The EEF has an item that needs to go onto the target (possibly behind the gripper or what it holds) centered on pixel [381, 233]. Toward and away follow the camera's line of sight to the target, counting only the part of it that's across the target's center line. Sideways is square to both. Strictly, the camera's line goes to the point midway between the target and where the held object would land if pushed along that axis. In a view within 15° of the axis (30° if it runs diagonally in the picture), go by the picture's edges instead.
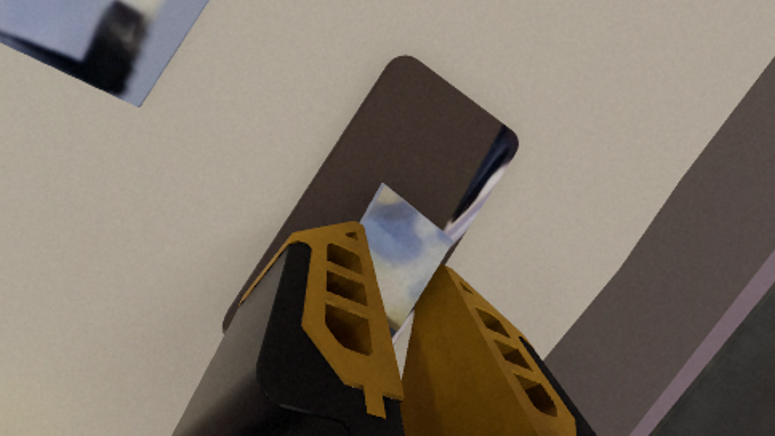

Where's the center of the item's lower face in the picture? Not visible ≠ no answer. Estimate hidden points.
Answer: (389, 256)

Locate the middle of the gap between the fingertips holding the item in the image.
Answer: (396, 249)

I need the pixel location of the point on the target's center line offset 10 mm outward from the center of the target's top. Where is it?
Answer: (386, 245)

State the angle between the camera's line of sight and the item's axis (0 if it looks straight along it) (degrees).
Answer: 32°

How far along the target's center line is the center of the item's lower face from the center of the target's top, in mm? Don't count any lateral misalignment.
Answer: 12 mm

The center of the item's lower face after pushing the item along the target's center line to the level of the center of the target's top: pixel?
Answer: (381, 241)

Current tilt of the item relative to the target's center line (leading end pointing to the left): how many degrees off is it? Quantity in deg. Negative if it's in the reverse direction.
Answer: 1

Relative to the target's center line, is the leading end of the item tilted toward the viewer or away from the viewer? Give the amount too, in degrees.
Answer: Away, 2°

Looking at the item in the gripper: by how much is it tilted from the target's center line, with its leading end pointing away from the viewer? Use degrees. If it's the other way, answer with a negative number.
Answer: 2

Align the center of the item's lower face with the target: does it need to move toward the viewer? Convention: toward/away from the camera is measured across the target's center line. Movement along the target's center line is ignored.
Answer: Yes

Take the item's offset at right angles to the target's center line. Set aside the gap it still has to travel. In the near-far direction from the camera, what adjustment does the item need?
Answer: Move it nearer the camera.

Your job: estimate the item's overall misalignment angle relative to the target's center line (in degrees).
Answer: 3°
